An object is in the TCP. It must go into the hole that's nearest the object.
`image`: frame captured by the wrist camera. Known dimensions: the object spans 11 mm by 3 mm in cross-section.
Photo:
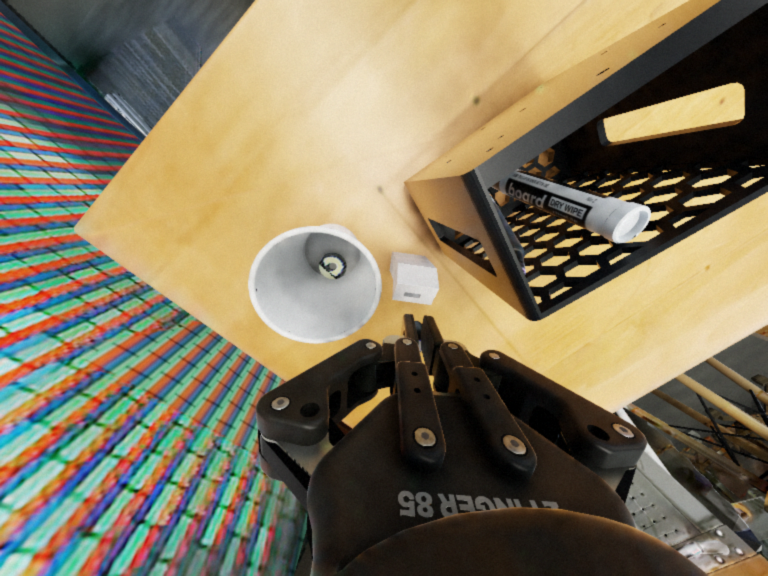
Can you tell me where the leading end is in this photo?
(415, 321)
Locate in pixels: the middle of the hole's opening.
(412, 295)
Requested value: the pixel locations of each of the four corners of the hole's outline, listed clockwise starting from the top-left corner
(404, 292), (421, 294), (419, 298), (403, 296)
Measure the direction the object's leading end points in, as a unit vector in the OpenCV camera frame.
[0.11, -0.81, 0.58]
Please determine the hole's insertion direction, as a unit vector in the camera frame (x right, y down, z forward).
[0.05, -0.76, 0.65]
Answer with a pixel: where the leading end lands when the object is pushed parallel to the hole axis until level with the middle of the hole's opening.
(414, 293)
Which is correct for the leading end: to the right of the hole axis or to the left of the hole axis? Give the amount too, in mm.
Right, 2.1 mm
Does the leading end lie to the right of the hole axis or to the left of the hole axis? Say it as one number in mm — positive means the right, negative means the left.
+2.1
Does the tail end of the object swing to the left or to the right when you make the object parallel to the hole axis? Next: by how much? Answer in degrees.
Right, 4 degrees
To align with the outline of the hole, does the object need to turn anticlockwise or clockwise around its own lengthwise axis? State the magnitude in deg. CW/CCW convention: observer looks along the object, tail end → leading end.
Unclear from this view: somewhere between 17 degrees clockwise and 11 degrees anticlockwise. A closer look or another angle would help.
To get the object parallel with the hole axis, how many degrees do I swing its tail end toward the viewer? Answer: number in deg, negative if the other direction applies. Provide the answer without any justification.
+4
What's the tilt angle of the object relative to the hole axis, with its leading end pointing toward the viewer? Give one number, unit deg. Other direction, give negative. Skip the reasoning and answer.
+4
